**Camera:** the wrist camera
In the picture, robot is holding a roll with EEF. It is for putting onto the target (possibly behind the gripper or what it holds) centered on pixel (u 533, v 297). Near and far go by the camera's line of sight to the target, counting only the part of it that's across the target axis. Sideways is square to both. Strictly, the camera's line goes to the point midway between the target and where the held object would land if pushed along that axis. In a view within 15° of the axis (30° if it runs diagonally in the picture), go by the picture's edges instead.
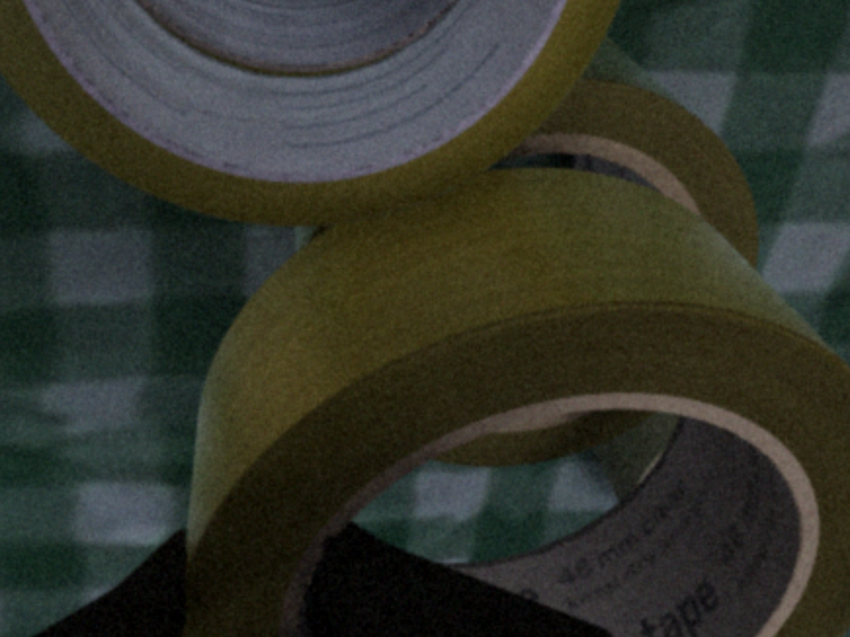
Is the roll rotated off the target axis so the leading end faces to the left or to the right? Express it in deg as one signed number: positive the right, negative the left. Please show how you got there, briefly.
Leading end at (492, 423)
30 mm back along its center line: (538, 554)
If it were straight, that would be at (535, 556)
The difference has a component of 4.1 px to the right
At about 6.01 px/mm, that's 4.1 / 6.01 = 0.7 mm
Its back end leans asin(0.7 / 30) = 1° that way, so its leading end points to the left
Answer: -1
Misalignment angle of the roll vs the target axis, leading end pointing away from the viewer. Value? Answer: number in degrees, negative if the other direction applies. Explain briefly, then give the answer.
Leading end at (492, 423)
30 mm back along its center line: (538, 554)
If it were straight, that would be at (535, 556)
The difference has a component of 0.7 px toward the viewer
At about 3.88 px/mm, that's 0.7 / 3.88 = 0.2 mm
Its back end leans asin(0.2 / 30) = 0° that way
Answer: 0
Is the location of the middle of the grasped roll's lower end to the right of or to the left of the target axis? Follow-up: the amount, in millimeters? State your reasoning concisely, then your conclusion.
Leading end at (492, 423), target at (533, 297)
Gap along the axis ≈ 33.1 mm
Pushed straight on, it lands at (459, 320)
Its miss has a component of 77.1 px to the left
Scale that way ≈ 4.27 px/mm
Offset = 77.1 / 4.27 = 18.1 mm
Answer: 18.1 mm left
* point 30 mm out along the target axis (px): (575, 387)
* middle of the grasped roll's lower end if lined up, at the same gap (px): (580, 397)
